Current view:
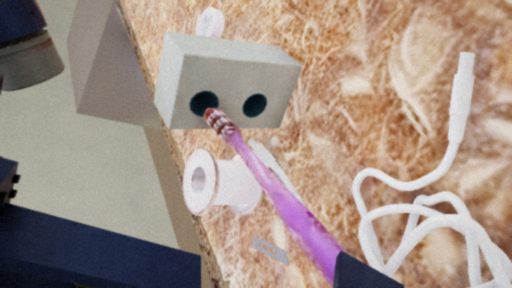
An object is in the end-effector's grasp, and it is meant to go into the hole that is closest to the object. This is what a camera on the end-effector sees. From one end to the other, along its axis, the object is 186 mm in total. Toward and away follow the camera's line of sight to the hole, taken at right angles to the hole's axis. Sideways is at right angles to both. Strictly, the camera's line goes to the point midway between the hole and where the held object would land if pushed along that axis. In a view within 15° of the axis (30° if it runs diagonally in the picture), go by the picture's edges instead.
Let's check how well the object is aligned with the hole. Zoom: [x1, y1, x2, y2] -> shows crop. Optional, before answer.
[160, 70, 260, 170]
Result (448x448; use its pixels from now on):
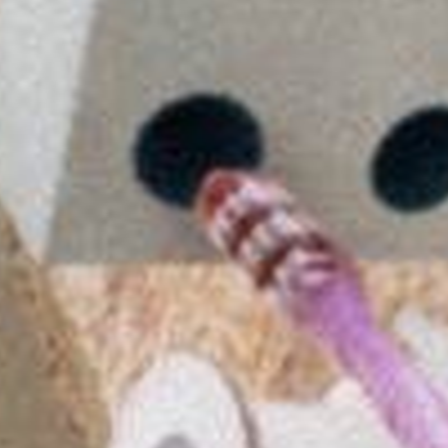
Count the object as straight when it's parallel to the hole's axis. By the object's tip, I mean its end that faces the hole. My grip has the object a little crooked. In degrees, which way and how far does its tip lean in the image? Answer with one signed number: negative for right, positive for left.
2°
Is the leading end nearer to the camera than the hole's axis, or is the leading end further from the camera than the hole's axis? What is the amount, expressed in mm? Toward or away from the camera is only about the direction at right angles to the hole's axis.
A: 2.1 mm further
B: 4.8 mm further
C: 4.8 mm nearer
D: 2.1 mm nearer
B
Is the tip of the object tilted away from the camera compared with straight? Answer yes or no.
no
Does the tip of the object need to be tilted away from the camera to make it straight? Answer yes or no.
yes
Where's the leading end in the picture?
(225, 186)
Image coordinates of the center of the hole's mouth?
(199, 154)
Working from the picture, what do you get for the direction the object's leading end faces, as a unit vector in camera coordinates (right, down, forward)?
[-0.51, -0.57, 0.65]
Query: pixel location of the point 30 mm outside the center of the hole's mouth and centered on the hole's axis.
(282, 267)
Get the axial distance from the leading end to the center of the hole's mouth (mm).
3.5 mm
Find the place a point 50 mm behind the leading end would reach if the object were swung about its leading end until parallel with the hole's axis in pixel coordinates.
(376, 392)
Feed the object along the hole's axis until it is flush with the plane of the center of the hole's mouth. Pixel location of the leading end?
(216, 174)
